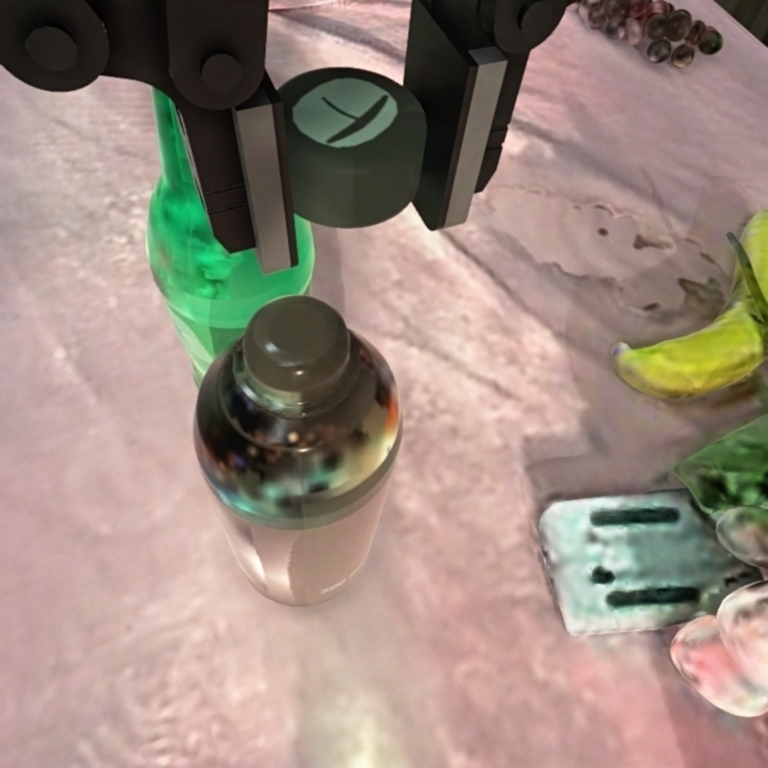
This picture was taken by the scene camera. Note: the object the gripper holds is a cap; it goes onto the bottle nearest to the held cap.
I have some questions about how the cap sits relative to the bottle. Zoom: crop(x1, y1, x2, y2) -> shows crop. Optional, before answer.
crop(140, 0, 560, 420)
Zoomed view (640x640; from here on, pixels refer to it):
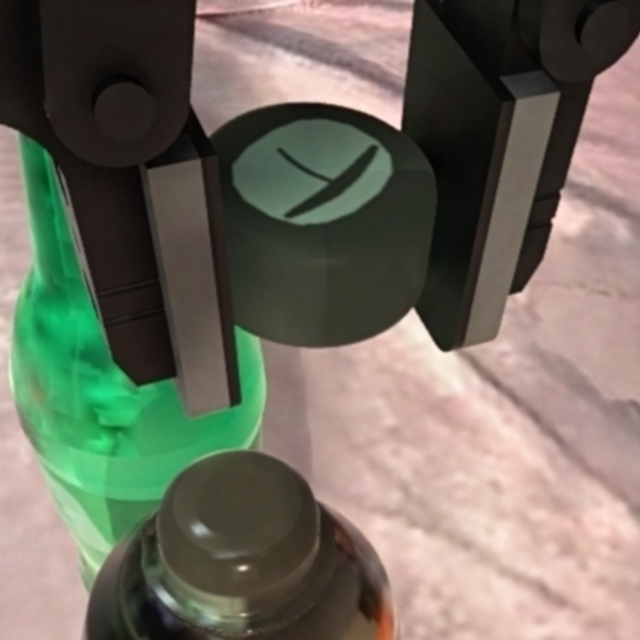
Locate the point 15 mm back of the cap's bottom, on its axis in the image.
(312, 172)
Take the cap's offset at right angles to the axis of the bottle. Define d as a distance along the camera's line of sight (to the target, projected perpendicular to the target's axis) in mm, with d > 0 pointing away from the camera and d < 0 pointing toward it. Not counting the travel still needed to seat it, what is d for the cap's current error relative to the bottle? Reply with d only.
10.4
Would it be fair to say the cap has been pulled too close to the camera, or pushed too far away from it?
pushed
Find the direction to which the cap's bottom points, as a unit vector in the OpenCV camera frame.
[-0.07, 0.50, 0.86]
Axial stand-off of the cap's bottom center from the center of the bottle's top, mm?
35.1 mm
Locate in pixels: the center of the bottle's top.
(237, 498)
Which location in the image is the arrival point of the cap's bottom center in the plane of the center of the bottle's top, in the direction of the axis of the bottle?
(308, 444)
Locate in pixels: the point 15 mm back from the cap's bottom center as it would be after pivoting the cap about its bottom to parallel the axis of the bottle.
(312, 171)
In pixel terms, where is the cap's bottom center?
(310, 273)
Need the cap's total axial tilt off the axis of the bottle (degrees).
1 deg
